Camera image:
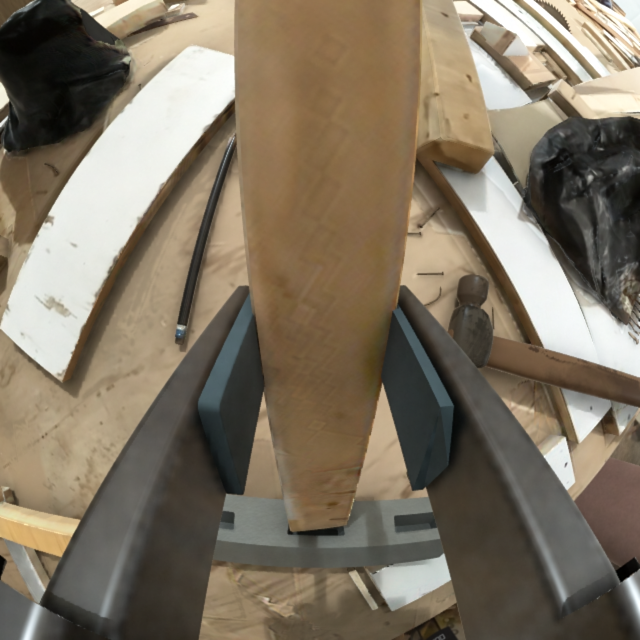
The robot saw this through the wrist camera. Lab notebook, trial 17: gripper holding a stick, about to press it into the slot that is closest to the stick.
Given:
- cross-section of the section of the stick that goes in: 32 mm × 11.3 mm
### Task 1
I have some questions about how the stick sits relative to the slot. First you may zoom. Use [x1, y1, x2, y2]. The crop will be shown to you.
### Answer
[250, 350, 460, 560]
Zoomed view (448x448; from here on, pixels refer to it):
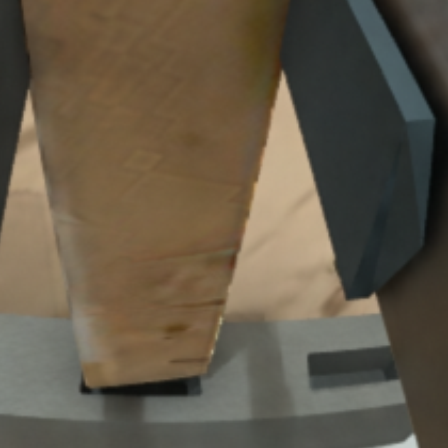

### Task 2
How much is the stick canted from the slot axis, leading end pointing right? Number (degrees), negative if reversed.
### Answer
4

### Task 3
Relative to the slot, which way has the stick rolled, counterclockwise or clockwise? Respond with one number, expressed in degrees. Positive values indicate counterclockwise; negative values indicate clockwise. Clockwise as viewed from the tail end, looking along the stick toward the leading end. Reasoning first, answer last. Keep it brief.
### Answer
Across its leading end, its midline runs from (84, 369) to (204, 355)
Matched to the slot, that would run from (84, 363) to (204, 361)
So it's rolled about 7° counterclockwise
So: 7

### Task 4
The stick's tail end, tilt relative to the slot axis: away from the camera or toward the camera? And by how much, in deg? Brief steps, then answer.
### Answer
Leading end at (144, 363)
50 mm back along its center line: (145, 292)
If it were straight, that would be at (167, 268)
The difference has a component of 26.6 px toward the camera
At about 3.94 px/mm, that's 26.6 / 3.94 = 6.8 mm
Its tail end leans asin(6.8 / 50) = 8° that way, so its leading end points away from the camera
So: Toward, 8°
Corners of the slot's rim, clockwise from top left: (80, 355), (198, 357), (201, 395), (78, 393)
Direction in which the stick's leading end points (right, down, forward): [-0.01, 0.80, 0.59]
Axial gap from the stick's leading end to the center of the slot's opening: 5.5 mm
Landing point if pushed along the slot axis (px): (142, 371)
